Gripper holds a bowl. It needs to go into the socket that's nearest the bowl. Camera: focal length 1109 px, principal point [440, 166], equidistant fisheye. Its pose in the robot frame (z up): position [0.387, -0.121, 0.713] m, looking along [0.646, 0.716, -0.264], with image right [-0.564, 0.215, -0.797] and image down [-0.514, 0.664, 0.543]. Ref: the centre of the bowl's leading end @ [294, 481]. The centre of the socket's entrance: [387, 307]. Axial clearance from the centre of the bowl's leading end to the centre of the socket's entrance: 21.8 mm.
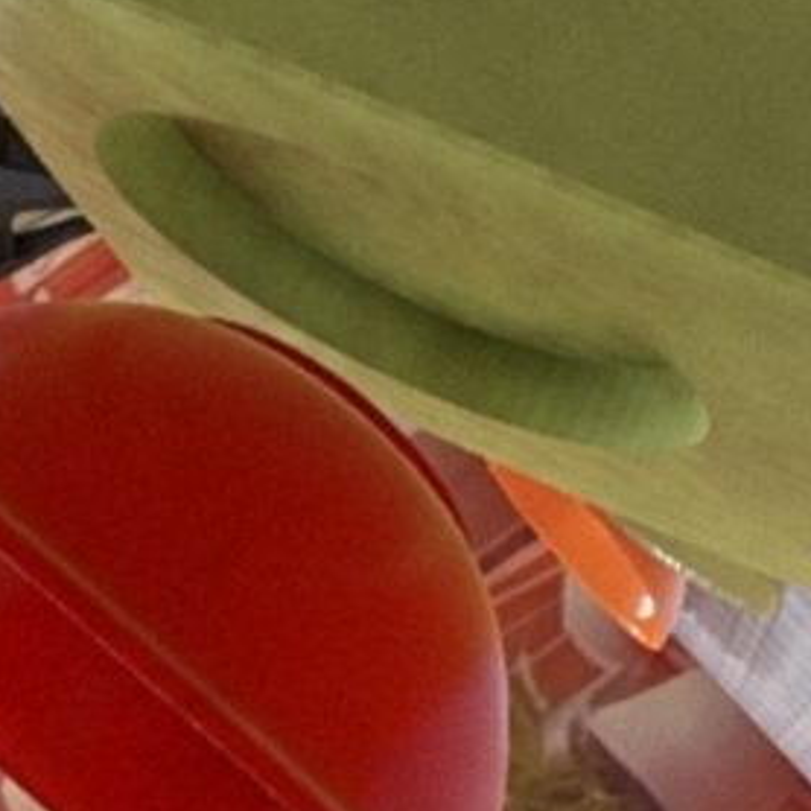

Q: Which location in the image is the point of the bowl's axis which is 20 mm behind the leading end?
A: [200, 586]
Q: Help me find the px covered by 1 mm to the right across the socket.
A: 8.5
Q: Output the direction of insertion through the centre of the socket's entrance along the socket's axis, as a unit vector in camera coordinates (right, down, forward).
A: [0.42, -0.83, 0.37]
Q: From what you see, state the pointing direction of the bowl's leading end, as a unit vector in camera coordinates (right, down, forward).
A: [0.51, -0.50, 0.70]
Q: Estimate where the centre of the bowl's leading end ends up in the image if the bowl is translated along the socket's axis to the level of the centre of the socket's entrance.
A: [366, 338]
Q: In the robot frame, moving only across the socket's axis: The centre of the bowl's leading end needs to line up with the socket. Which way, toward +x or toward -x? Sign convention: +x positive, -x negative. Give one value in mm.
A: -11.5
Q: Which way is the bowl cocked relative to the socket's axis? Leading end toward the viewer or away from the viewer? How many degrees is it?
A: 25° away
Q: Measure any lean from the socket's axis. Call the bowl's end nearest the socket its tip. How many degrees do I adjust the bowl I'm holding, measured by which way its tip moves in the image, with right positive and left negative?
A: -13°
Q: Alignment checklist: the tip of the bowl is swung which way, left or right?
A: right
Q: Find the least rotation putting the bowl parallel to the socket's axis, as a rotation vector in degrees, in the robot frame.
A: [-25, 0, -12]
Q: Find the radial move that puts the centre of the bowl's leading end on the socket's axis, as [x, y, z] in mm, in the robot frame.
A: [-11.5, -17.8, -1.6]
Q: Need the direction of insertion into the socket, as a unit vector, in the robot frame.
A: [0.43, -0.20, -0.88]
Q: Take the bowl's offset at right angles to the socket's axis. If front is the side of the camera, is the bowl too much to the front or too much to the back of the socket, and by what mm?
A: Too much to the back, 21.2 mm.
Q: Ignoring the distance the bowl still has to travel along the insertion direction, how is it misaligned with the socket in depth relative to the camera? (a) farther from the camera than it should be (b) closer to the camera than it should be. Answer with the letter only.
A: a
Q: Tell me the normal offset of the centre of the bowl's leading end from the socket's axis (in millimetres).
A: 21.2
